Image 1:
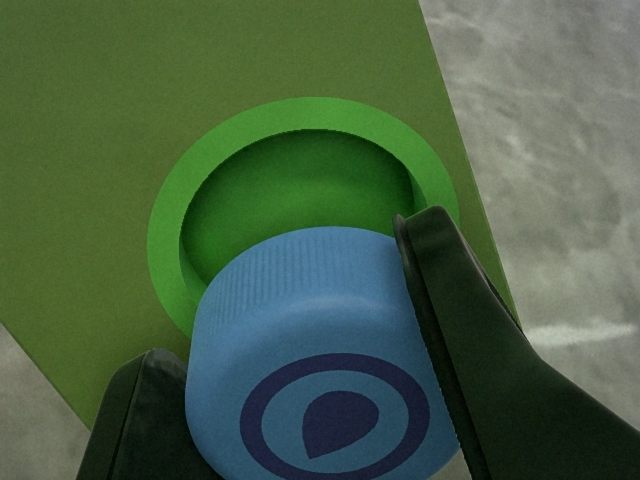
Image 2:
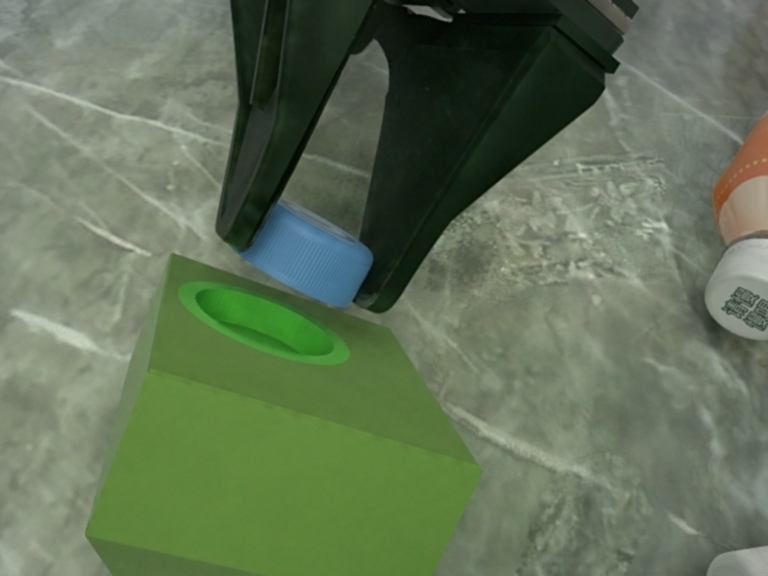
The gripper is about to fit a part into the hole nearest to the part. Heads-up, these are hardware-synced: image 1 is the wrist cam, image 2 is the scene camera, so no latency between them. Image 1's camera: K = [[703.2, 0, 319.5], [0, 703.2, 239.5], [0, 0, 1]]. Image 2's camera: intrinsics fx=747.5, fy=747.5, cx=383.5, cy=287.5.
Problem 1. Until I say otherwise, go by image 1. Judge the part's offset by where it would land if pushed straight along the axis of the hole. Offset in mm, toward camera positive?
-6 mm

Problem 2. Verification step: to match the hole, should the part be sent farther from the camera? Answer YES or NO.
NO

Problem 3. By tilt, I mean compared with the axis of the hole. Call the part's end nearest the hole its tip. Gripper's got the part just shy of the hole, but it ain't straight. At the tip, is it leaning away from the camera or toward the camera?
Toward

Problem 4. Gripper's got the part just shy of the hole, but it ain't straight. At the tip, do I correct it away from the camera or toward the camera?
Away

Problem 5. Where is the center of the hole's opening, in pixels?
[308, 250]

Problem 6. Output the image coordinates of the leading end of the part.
[327, 338]

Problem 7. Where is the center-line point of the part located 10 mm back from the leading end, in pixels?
[332, 397]

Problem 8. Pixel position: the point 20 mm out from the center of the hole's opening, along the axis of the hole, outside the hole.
[334, 338]

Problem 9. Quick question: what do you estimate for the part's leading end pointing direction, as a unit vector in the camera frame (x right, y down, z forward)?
[-0.05, -0.54, 0.84]

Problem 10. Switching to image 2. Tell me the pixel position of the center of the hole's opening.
[266, 320]

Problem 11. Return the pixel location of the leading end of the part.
[288, 272]

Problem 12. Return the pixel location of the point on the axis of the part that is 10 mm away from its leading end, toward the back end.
[309, 235]

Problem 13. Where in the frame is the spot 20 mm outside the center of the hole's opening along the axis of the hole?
[298, 242]

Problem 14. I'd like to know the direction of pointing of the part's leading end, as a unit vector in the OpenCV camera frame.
[-0.50, 0.86, 0.12]

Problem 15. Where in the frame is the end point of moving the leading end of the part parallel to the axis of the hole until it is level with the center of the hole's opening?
[271, 314]

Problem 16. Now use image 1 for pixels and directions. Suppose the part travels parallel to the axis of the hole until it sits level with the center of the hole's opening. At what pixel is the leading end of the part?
[313, 290]

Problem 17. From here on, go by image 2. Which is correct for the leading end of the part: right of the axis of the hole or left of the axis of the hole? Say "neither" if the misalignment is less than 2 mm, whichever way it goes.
neither

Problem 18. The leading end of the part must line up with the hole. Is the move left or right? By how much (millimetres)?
1 mm left
